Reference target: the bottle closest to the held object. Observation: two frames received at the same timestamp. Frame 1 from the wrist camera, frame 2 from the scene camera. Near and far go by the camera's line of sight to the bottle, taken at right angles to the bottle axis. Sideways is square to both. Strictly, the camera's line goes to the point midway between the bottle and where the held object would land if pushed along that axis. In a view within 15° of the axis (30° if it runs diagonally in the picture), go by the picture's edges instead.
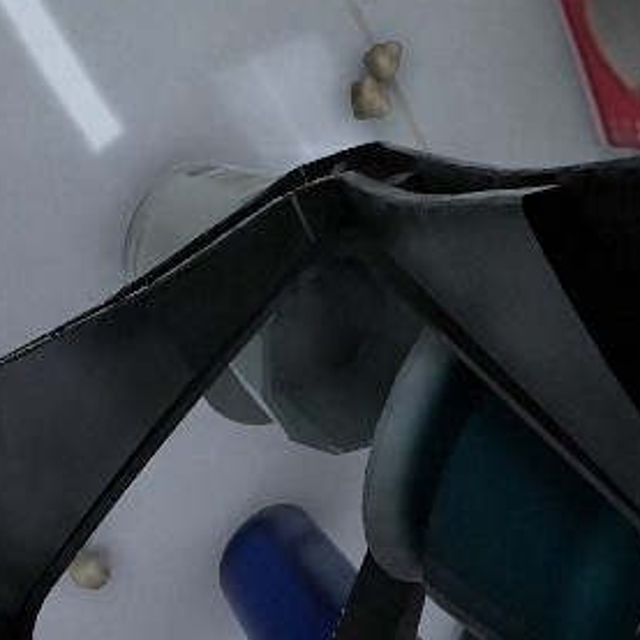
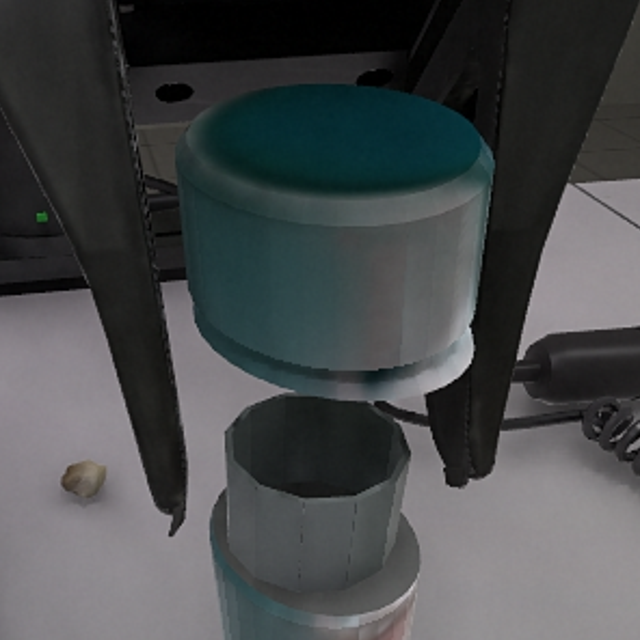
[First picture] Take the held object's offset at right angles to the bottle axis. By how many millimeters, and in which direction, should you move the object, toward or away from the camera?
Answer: 1 mm toward the camera
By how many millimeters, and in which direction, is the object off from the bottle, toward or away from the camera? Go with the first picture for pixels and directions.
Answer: 1 mm away from the camera
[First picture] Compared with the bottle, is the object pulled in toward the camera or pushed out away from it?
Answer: Pushed out
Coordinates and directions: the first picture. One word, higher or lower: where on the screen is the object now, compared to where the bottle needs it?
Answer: higher
